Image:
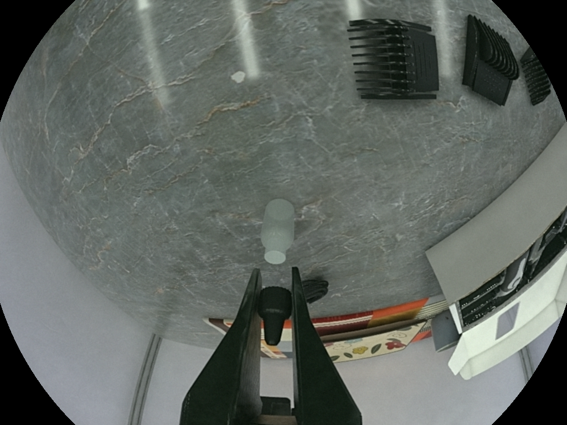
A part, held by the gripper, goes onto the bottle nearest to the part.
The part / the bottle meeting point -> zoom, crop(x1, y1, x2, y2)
crop(210, 240, 350, 380)
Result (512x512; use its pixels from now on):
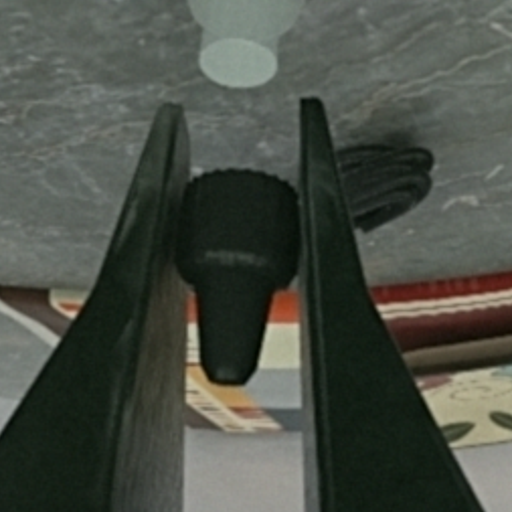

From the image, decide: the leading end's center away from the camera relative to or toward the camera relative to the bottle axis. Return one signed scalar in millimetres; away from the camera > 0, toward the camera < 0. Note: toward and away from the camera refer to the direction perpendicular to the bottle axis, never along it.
-0.2

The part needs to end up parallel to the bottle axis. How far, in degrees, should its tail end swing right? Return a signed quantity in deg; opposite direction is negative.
0

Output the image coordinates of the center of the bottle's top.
(238, 64)

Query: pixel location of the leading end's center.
(241, 196)

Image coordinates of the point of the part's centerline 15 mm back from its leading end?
(233, 301)

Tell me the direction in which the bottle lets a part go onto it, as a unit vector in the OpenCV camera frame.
[0.05, -0.62, 0.78]

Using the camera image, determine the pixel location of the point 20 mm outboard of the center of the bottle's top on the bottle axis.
(226, 179)

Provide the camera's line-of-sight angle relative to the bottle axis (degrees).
51°

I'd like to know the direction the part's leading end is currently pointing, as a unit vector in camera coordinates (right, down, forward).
[0.05, -0.63, 0.77]

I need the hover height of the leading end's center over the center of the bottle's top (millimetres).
22.5 mm

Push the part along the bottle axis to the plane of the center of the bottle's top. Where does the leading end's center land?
(252, 64)
